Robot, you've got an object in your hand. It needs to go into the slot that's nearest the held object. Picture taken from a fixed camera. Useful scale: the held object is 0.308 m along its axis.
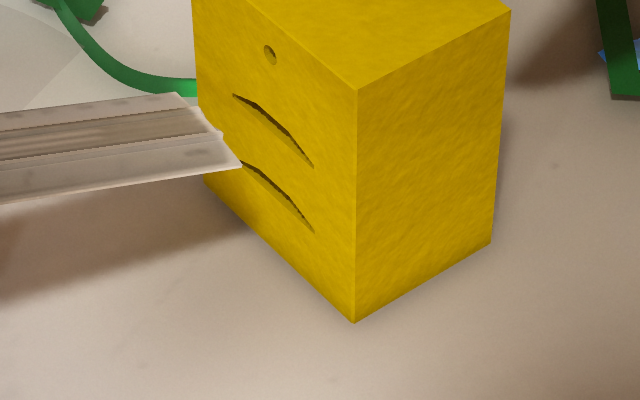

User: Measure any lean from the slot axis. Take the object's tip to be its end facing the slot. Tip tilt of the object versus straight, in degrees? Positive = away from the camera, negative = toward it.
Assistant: +11.0°

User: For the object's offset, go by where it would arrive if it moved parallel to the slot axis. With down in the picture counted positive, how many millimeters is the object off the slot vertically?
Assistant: -7.0 mm

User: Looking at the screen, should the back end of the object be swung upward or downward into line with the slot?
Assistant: downward
